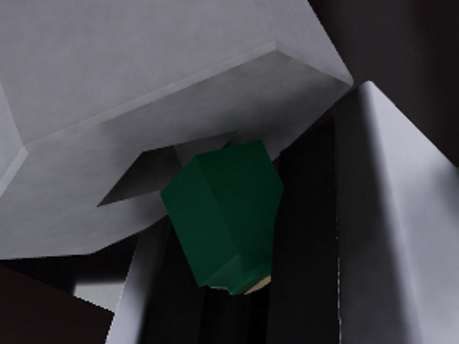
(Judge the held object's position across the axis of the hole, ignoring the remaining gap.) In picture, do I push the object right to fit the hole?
No

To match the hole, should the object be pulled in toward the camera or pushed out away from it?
Pulled in

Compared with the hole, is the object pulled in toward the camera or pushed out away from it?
Pushed out
